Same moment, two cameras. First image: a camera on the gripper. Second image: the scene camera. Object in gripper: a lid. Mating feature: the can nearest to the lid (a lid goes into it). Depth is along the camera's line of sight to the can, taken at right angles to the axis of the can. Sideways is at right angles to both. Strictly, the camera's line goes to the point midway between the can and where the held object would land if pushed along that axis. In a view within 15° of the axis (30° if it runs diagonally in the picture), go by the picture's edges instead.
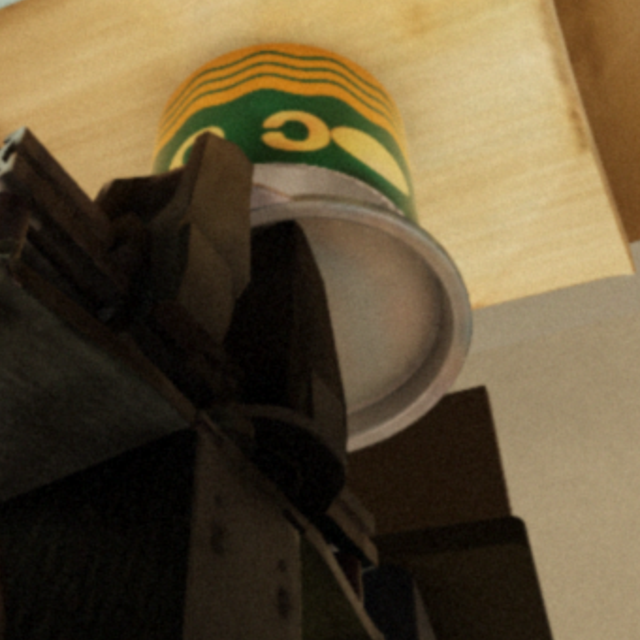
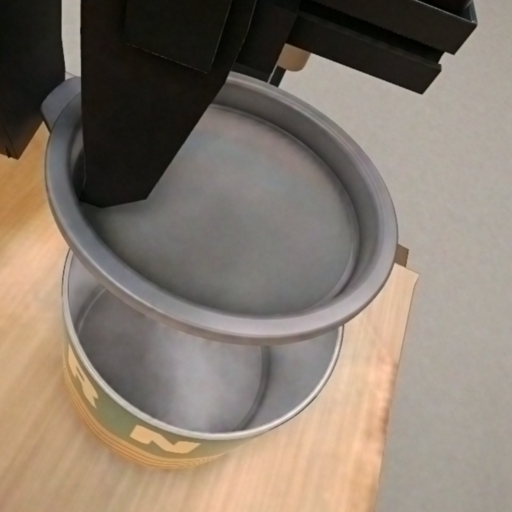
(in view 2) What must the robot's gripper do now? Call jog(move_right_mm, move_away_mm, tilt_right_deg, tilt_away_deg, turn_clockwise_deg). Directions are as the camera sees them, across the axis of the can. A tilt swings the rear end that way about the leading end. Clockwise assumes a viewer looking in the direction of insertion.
jog(6.2, -6.6, 2, -6, 0)
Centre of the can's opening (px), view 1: (279, 280)
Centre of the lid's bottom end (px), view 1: (298, 314)
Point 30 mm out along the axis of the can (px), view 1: (278, 380)
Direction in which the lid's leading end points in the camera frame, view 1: [-0.03, -0.56, 0.83]
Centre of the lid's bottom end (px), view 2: (221, 201)
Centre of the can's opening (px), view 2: (211, 284)
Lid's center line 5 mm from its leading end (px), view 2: (228, 184)
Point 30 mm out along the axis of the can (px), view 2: (254, 209)
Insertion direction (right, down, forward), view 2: [-0.25, 0.53, 0.81]
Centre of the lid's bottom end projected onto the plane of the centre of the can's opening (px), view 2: (198, 249)
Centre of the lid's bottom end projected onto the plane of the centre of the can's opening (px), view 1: (297, 252)
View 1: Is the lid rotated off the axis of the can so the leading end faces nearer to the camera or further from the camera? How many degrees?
Further, 3.8 degrees
